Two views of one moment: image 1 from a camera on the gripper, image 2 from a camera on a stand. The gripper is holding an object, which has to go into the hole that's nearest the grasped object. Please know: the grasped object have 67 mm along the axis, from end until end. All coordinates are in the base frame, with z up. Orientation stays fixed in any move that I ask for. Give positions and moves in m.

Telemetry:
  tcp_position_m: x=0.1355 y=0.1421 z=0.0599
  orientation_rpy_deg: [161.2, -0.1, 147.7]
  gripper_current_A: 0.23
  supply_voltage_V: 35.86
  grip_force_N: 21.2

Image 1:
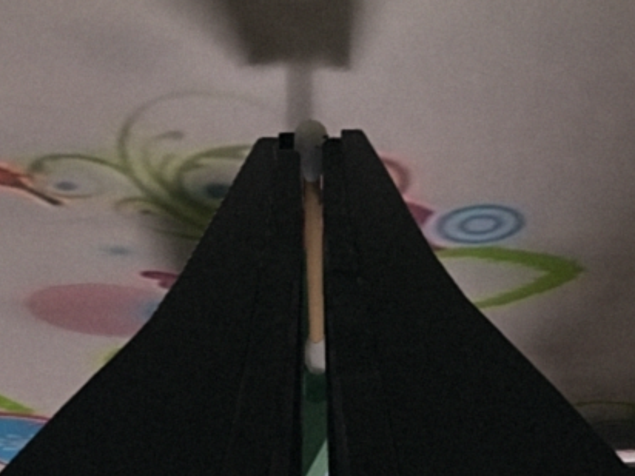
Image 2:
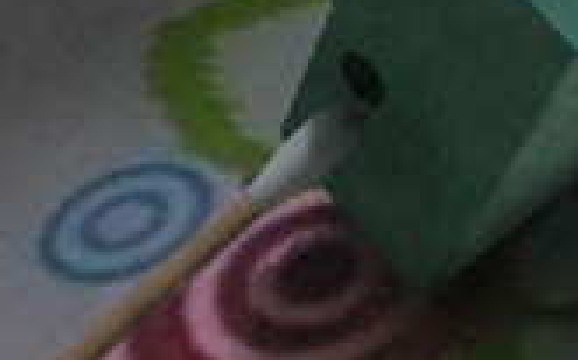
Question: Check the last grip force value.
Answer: 21.2 N
